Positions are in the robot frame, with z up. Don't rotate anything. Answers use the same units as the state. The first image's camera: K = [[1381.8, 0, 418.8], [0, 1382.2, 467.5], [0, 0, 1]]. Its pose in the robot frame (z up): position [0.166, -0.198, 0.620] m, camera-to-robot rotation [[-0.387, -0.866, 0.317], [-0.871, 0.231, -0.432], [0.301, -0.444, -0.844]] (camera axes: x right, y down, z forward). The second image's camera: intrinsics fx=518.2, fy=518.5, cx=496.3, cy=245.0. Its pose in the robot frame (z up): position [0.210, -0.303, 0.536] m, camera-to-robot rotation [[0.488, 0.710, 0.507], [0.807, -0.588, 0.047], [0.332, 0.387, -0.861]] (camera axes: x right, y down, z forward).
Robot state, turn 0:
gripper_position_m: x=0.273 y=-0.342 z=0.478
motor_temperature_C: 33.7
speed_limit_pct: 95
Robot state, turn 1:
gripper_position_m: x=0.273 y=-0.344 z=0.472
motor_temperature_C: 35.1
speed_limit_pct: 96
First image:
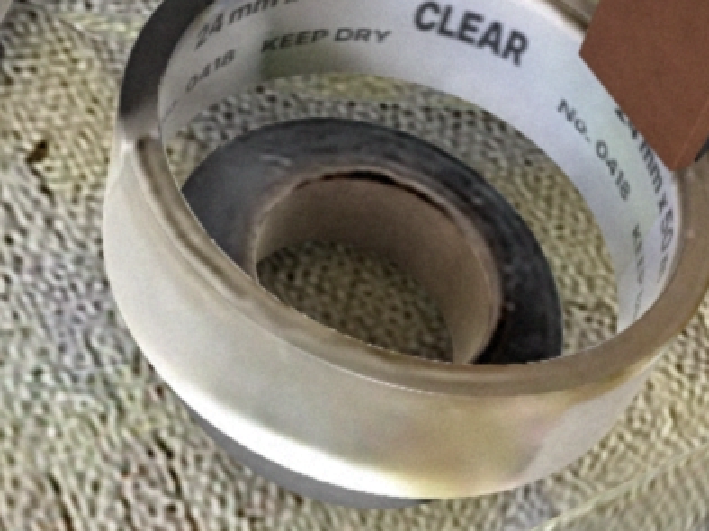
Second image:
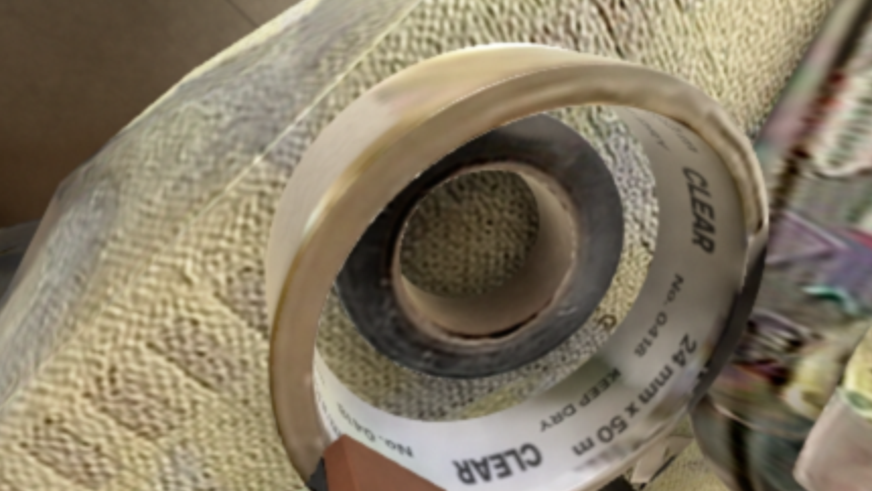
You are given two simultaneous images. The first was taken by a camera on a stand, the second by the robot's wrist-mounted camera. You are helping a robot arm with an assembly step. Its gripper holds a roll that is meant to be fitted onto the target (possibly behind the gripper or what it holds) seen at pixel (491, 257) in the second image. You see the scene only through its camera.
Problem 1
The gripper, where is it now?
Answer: x=0.273 y=-0.344 z=0.472

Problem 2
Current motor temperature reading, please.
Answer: 35.1 C
